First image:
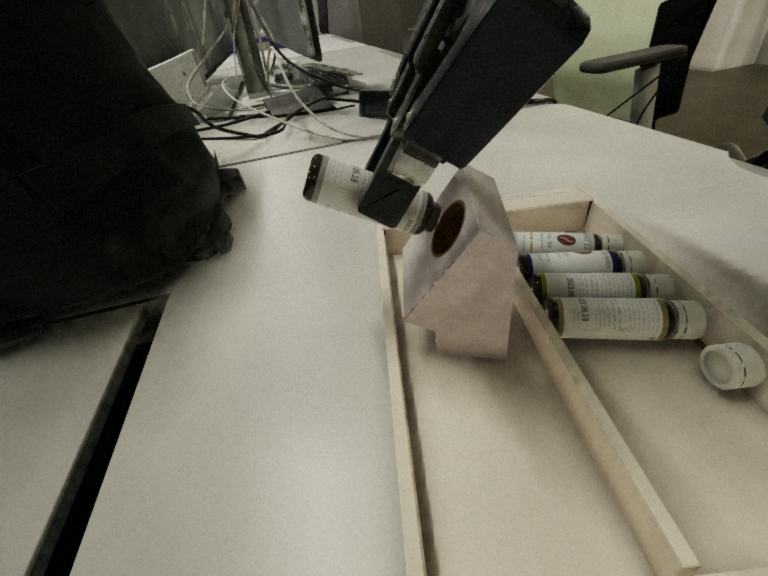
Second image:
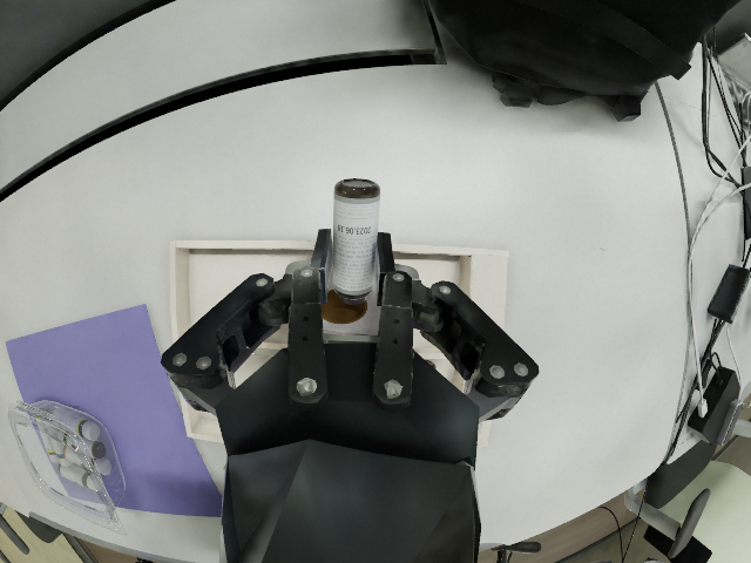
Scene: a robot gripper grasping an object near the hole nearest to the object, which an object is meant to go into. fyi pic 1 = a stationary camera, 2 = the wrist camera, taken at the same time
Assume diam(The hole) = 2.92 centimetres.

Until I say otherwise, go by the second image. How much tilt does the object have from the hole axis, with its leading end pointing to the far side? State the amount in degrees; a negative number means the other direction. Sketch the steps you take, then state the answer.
If it were straight, the object would be seen about 49° from end-on
It's seen about 55° from end-on
Its tail end leans 55 - 49 = 6° to the far side, so its leading end points to the near side
Final answer: -6
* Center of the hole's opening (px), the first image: (447, 228)
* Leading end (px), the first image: (434, 218)
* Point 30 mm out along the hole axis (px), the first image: (397, 206)
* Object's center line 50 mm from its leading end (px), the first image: (344, 188)
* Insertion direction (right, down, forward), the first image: [0.89, 0.33, 0.31]
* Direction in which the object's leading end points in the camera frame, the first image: [0.93, 0.25, 0.25]
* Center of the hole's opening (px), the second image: (341, 305)
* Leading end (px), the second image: (352, 296)
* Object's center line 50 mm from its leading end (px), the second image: (355, 218)
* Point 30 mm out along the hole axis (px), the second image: (341, 265)
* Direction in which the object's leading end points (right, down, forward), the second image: [-0.07, 0.84, 0.53]
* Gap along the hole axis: 7.0 mm
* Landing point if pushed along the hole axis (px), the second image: (352, 305)
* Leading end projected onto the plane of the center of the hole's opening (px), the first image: (445, 223)
